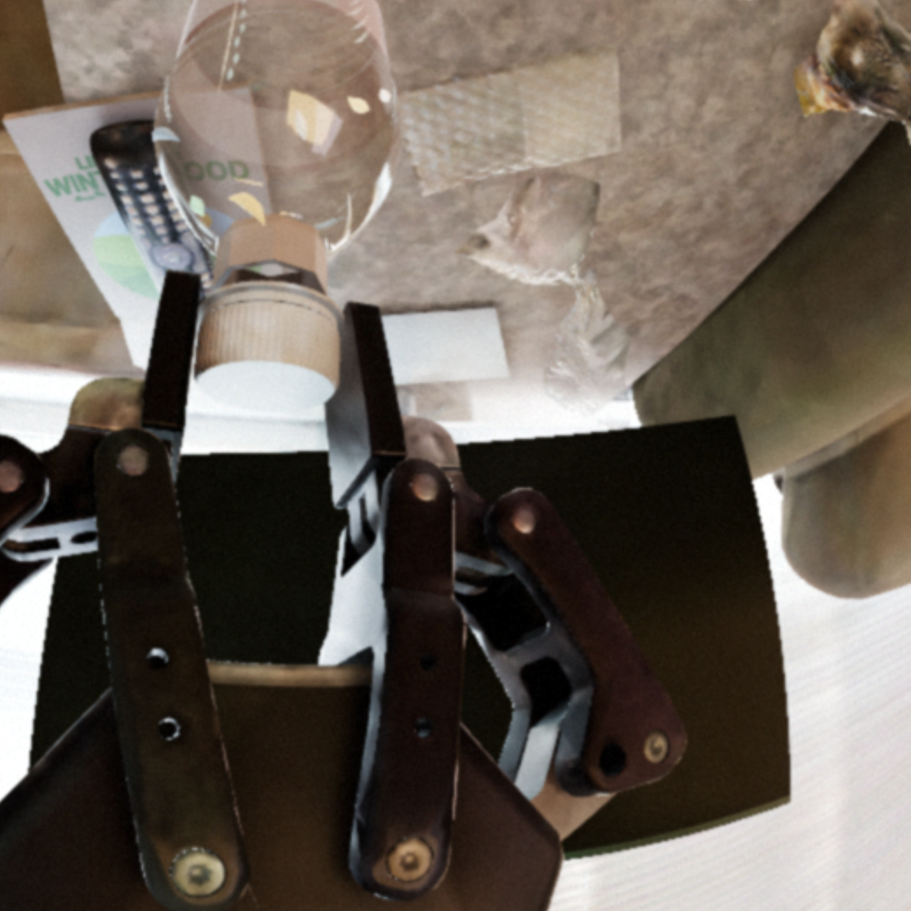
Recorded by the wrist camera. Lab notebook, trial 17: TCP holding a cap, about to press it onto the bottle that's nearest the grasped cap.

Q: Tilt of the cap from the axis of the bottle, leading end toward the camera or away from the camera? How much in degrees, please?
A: Toward, 3 degrees
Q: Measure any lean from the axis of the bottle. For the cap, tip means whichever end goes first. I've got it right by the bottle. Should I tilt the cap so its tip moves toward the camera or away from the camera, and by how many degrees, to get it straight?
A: Tip away from the camera, 3°
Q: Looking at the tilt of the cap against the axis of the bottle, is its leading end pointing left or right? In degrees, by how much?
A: Right, 1 degree
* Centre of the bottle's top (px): (269, 293)
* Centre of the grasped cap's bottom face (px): (269, 318)
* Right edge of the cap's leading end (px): (343, 323)
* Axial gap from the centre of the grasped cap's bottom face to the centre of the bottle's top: 6.3 mm
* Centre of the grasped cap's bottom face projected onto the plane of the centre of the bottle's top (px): (271, 293)
